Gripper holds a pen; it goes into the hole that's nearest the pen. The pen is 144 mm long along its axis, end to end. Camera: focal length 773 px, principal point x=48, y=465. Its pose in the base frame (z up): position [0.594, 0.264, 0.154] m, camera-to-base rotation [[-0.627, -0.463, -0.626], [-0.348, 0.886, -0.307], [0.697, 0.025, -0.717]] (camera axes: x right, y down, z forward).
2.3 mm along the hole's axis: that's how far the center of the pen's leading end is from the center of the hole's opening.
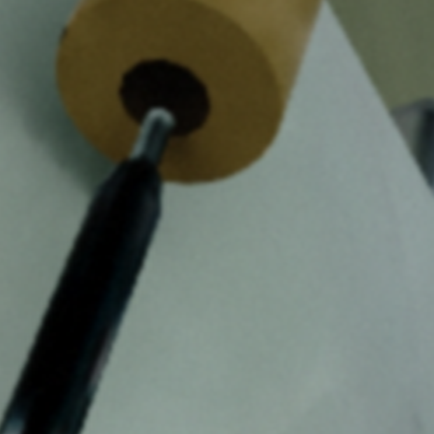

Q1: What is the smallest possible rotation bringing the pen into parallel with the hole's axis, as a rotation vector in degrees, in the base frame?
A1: [-1, 0, 0]

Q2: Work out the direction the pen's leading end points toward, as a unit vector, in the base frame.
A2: [0.00, -1.00, -0.02]

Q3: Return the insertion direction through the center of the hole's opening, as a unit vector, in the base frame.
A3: [0.00, -1.00, 0.00]

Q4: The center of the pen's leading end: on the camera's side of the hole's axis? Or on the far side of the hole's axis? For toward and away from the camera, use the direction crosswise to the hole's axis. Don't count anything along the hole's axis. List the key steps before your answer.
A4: Leading end at x=160, y=121, hole at x=164, y=100
Gap along the axis ≈ 2.3 mm
Pushed straight in, it lands at x=164, y=109
Its miss has a component of 8.7 px away from the camera
Scale that way ≈ 5.04 px/mm
Offset = 8.7 / 5.04 = 1.7 mm
Answer: Far side

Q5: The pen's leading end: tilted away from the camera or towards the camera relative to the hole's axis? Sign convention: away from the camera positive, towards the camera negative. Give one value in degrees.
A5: 1

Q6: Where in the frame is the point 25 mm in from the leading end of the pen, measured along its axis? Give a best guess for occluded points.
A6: x=109, y=251

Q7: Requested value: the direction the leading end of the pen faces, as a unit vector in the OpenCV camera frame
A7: [0.33, -0.89, 0.32]

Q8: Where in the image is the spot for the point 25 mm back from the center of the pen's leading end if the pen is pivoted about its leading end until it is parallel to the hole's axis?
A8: x=107, y=251
